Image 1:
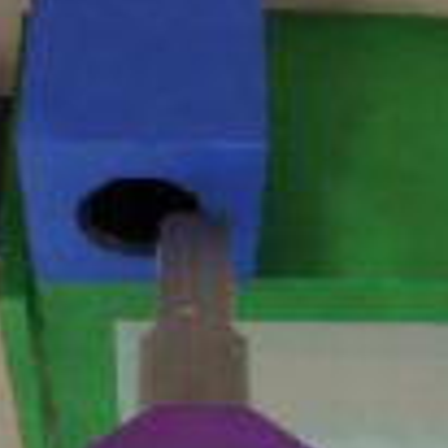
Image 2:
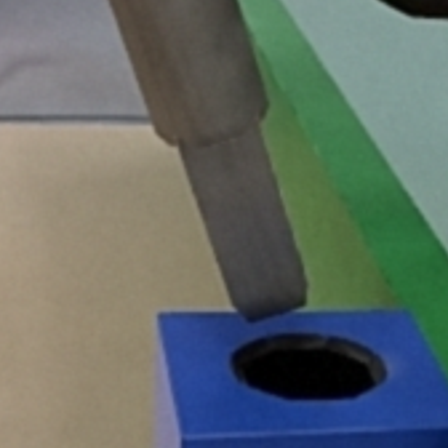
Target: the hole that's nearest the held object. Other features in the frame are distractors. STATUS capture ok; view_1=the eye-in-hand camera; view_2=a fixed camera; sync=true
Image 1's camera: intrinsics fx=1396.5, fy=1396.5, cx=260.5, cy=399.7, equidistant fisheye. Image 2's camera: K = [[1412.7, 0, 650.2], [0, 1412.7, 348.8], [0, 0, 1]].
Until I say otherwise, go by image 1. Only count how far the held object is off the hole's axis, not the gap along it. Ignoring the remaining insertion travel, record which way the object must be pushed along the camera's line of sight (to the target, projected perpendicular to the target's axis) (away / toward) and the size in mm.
Away, 3 mm
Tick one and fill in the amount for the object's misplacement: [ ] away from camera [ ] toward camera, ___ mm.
Toward camera, 3 mm
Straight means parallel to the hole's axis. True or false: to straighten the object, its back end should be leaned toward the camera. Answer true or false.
false
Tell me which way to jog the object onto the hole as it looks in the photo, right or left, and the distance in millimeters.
Left, 6 millimeters
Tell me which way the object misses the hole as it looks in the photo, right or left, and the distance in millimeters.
Right, 6 millimeters
